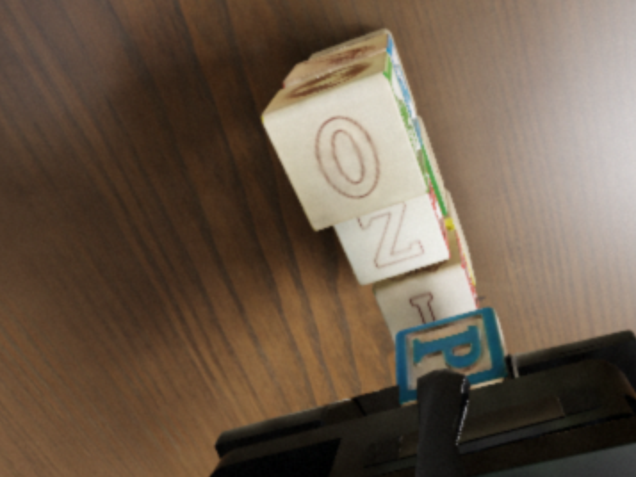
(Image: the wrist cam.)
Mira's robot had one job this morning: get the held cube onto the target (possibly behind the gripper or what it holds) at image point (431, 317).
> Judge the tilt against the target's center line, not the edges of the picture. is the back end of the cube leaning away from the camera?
yes
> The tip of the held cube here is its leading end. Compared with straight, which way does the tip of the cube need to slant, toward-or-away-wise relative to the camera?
Away from the camera
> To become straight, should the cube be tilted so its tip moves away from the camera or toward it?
It should be tilted so its tip moves away from the camera.
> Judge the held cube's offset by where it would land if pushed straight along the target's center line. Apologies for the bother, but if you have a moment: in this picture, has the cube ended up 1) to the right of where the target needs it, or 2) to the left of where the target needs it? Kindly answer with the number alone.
1
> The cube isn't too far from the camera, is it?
Yes, it is.
